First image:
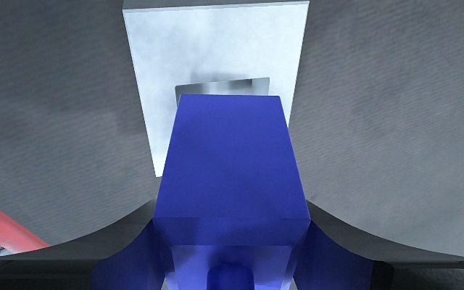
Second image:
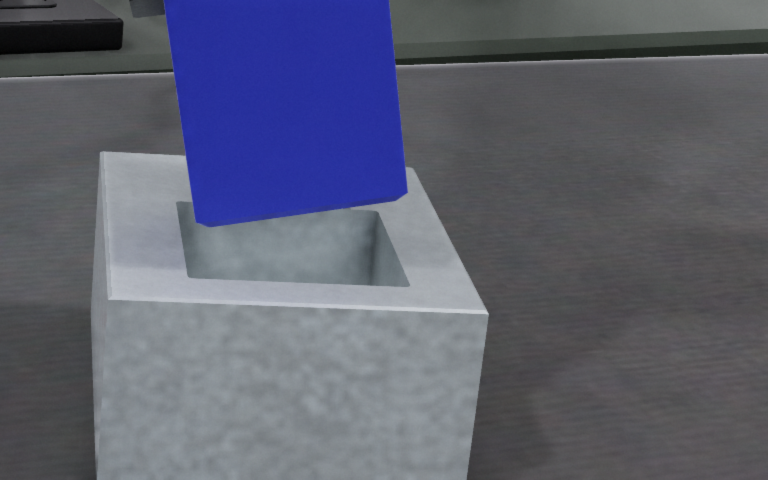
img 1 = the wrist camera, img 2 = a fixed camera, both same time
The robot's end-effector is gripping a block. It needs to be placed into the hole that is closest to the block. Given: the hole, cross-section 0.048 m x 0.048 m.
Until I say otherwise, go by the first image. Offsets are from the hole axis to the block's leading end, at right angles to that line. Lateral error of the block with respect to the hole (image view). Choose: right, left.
Right
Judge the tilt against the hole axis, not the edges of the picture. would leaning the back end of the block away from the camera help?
yes
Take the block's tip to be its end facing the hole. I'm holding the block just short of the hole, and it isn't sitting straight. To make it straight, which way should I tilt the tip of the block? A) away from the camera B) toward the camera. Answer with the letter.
B
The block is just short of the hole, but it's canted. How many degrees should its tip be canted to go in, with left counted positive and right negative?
+11°
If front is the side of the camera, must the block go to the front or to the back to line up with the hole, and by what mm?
To the back, 2 mm.
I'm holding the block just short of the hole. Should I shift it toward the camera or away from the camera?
I should shift it away from the camera.
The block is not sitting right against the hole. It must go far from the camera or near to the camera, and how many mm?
Far from the camera, by 2 mm.
